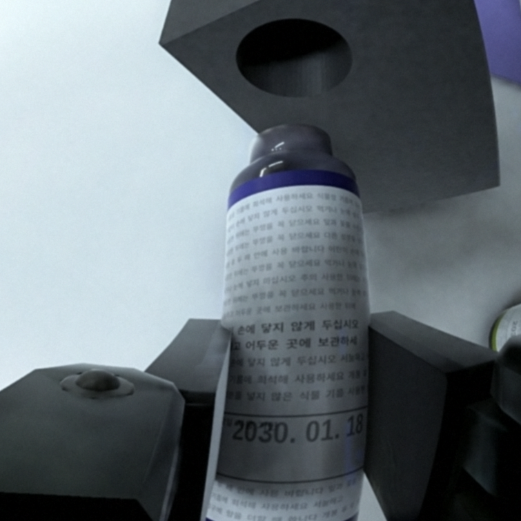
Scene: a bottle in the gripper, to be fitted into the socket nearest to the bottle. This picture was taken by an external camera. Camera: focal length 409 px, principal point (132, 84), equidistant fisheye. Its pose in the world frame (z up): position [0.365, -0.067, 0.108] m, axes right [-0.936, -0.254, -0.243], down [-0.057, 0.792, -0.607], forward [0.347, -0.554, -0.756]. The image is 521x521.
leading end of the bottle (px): (289, 147)
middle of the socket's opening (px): (294, 62)
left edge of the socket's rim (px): (236, 61)
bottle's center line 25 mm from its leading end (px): (296, 278)
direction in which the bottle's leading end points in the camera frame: [0.14, -0.77, 0.63]
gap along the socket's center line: 18 mm
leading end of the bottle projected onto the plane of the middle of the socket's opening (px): (293, 74)
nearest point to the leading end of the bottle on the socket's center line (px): (291, 137)
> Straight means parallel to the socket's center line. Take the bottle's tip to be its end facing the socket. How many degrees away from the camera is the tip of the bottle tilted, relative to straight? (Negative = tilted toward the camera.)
2°
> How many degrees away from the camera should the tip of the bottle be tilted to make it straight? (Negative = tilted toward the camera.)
-2°
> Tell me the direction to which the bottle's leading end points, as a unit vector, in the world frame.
[0.13, -0.99, -0.04]
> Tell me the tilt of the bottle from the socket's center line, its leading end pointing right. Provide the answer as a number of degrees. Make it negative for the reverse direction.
-8
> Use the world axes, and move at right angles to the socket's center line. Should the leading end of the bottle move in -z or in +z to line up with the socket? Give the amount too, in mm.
4 mm +z
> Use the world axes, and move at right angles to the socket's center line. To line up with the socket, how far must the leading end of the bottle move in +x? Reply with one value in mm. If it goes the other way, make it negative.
0
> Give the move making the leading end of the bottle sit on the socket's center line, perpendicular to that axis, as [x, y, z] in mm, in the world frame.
[0.0, 0.0, 3.9]
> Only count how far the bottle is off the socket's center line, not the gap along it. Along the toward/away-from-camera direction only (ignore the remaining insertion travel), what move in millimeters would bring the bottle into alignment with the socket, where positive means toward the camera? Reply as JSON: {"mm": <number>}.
{"mm": 4}
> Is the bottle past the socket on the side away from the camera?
Yes
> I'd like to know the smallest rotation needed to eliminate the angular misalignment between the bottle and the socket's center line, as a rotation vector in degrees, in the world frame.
[-3, 0, -8]
